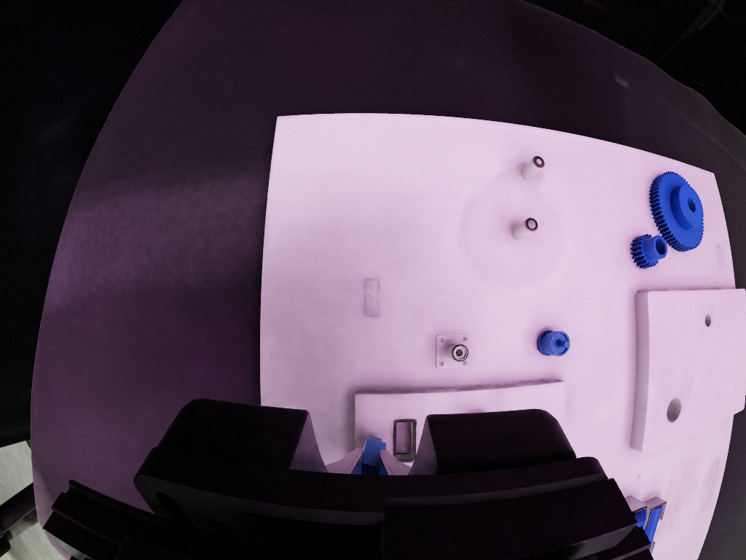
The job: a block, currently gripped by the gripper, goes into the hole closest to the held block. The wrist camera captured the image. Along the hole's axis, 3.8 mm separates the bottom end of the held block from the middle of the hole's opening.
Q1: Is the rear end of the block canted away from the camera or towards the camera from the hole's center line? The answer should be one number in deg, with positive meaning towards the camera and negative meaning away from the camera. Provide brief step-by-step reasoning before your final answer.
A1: Leading end at [370, 453]
20 mm back along its center line: [369, 469]
If it were straight, that would be at [370, 469]
The difference has a component of 0.2 px away from the camera
At about 2.02 px/mm, that's 0.2 / 2.02 = 0.1 mm
Its rear end leans asin(0.1 / 20) = 0° that way
=> 0
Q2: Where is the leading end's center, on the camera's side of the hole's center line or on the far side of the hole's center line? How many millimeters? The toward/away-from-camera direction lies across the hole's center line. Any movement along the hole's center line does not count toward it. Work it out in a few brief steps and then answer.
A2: Leading end at [370, 453], hole at [404, 441]
Gap along the axis ≈ 3.8 mm
Pushed straight in, it lands at [370, 451]
Its miss has a component of 3.5 px away from the camera
Scale that way ≈ 1.81 px/mm
Offset = 3.5 / 1.81 = 1.9 mm
=> 1.9 mm to the far side
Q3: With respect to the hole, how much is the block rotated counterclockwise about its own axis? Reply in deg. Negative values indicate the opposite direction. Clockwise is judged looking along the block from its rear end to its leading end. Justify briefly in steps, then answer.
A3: Across its leading end, its midline runs from [363, 451] to [376, 455]
Matched to the hole, that would run from [363, 453] to [376, 453]
So it's rolled about 16° clockwise
=> -16
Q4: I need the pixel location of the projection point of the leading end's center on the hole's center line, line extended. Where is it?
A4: [405, 443]
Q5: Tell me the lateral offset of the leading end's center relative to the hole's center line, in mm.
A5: 18.0
